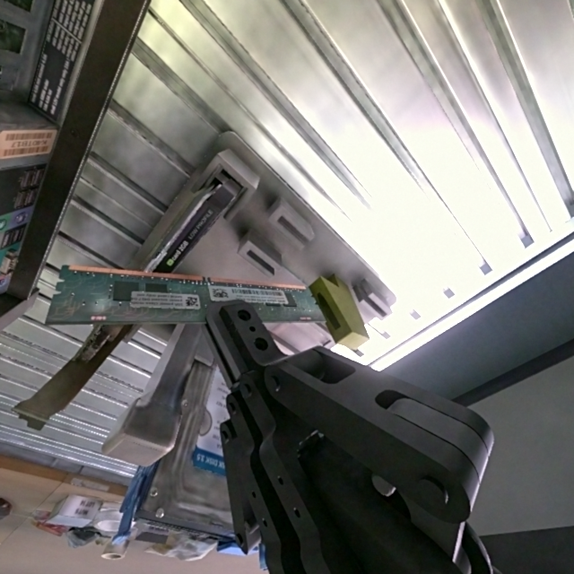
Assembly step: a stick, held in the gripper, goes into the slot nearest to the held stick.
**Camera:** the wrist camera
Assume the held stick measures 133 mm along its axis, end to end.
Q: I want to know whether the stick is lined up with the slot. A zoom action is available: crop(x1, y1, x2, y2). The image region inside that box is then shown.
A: crop(150, 120, 430, 400)
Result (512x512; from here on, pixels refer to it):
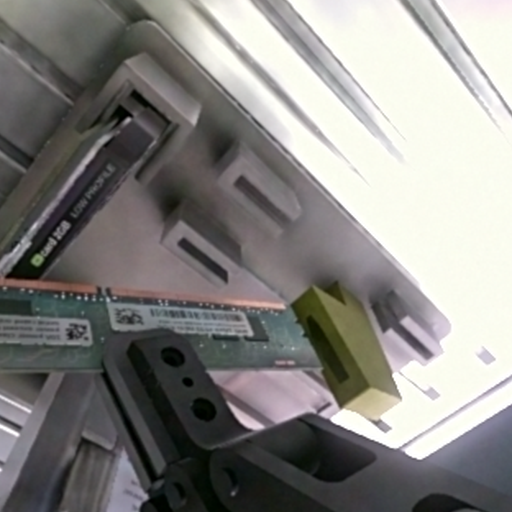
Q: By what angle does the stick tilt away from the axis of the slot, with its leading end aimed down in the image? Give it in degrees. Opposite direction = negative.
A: -17
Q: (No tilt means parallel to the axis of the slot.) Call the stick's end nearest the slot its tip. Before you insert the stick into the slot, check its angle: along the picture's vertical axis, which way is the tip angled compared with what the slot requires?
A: Up
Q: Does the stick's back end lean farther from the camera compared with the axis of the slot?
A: Yes
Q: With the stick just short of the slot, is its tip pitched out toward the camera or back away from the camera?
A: Out toward the camera
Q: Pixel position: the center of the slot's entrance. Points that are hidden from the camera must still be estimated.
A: [324, 347]
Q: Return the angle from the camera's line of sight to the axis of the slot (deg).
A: 35
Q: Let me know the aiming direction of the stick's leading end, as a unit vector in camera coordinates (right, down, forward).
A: [0.83, 0.07, 0.55]
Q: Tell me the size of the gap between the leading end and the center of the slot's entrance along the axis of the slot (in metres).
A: 0.0151
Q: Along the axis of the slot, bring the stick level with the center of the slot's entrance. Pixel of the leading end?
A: [326, 345]
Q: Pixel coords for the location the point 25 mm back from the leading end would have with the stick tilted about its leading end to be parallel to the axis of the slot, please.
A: [262, 315]
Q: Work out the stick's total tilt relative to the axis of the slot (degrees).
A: 19
